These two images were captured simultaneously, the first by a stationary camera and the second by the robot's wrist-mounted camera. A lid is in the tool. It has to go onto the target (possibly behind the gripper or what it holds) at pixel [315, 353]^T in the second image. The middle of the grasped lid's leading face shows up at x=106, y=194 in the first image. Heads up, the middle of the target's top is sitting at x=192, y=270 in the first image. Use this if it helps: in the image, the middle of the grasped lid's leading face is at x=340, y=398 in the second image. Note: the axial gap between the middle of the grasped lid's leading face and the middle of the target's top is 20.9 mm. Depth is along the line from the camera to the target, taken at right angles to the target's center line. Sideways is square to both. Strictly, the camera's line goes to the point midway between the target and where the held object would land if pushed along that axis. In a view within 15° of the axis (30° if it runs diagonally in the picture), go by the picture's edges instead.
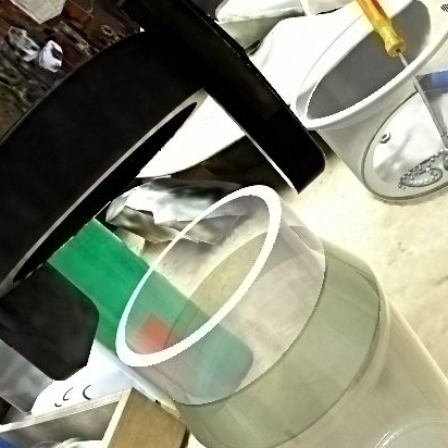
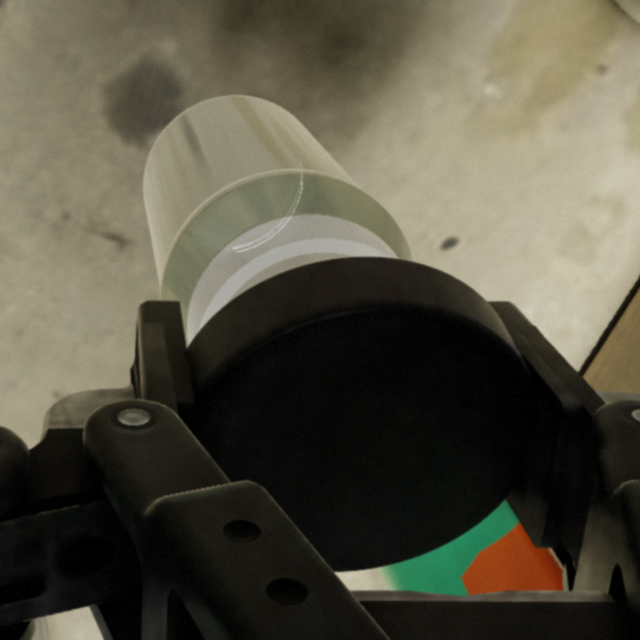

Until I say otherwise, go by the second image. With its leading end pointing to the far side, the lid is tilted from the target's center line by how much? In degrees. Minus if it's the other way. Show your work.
If it were straight, the lid would be seen about 31° from end-on
It's seen about 43° from end-on
Its rear end leans 43 - 31 = 12° to the far side, so its leading end points to the near side
Answer: -12

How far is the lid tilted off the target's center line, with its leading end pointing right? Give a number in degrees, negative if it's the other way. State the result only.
6

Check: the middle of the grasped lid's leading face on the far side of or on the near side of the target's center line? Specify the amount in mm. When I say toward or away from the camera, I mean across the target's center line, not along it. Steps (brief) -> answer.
The second image: leading end at x=340, y=398, target at x=315, y=353
The first image: leading end at x=106, y=194, target at x=192, y=270
Let g be the gap along the axis, d the offset away from the second image's camera, and s the offset to the right in the second image
s ≈ 0.3 mm
In the second image it looks 7.5 mm out along the axis: 0.48 g + 0.88 d = 7.5
In the first image it looks 18.3 mm out along the axis: 0.92 g + 0.38 d - 0.06 s = 18.3
Solving: g = 21.2 mm, d = -3.0 mm
Answer: near side, 3.0 mm
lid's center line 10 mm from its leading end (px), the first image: x=63, y=150
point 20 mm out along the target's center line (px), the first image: x=108, y=196
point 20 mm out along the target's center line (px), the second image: x=344, y=412
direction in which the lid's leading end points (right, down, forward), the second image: [-0.03, -0.56, 0.83]
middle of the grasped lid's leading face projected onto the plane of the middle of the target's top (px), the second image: x=310, y=338
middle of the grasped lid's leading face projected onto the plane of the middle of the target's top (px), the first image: x=197, y=274
